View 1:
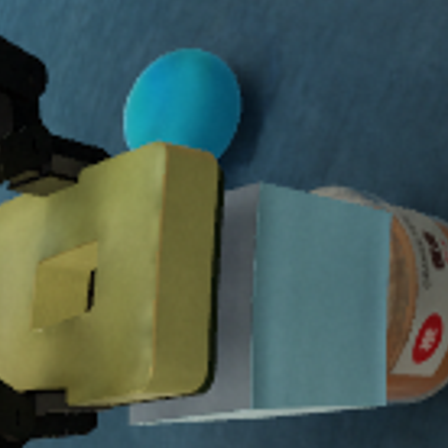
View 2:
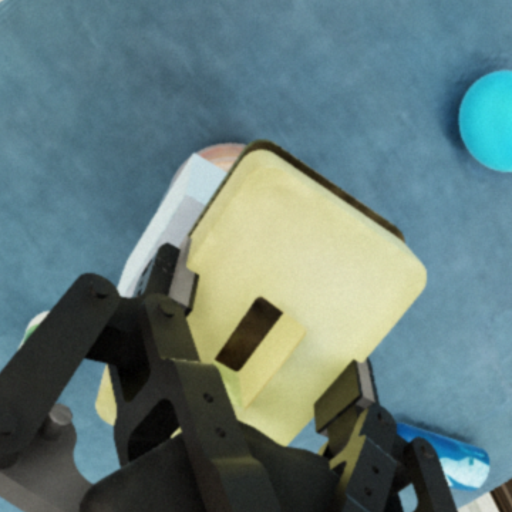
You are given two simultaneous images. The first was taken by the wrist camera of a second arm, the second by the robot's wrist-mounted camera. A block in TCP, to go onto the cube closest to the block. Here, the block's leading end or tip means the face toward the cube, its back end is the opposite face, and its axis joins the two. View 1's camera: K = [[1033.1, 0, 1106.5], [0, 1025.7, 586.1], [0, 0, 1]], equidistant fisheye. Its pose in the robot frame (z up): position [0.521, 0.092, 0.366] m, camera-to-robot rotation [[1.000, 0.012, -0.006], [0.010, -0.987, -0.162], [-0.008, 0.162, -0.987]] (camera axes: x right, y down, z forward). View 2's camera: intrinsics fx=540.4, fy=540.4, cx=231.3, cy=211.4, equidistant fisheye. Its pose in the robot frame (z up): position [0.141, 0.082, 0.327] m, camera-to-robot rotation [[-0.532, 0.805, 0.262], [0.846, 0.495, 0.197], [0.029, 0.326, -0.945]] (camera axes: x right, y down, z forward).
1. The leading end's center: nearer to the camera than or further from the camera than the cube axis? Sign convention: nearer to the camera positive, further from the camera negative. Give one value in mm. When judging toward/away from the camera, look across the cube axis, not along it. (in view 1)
-16.2

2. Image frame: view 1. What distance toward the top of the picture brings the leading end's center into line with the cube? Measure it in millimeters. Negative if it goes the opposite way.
-1.9

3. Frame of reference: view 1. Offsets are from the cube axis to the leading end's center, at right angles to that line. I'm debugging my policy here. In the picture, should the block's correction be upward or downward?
Downward
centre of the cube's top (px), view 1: [186, 308]
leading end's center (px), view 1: [122, 298]
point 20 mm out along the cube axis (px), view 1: [141, 305]
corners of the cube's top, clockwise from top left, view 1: [134, 218], [260, 179], [252, 410], [128, 426]
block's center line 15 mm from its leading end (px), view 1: [87, 296]
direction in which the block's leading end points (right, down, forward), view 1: [0.01, -0.16, 0.99]
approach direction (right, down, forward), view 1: [0.01, -0.16, 0.99]
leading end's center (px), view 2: [249, 303]
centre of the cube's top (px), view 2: [216, 307]
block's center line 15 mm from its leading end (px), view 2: [252, 324]
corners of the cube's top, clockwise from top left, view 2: [185, 192], [336, 280], [242, 400], [101, 330]
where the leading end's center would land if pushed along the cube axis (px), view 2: [247, 283]
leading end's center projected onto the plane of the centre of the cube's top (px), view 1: [159, 300]
